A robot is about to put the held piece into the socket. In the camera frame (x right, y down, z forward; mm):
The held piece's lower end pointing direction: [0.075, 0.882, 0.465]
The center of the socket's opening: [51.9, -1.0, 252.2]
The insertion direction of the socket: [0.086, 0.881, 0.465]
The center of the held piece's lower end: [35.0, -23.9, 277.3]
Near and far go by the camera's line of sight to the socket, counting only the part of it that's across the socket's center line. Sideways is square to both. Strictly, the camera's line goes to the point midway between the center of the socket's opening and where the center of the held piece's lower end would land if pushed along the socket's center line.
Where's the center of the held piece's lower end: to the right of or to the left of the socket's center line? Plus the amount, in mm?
left, 20.5 mm
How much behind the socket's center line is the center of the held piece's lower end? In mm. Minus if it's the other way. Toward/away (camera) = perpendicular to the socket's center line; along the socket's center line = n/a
30.3
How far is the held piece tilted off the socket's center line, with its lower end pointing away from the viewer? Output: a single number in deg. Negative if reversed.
0
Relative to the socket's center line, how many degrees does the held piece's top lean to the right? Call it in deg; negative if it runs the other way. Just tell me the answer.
1
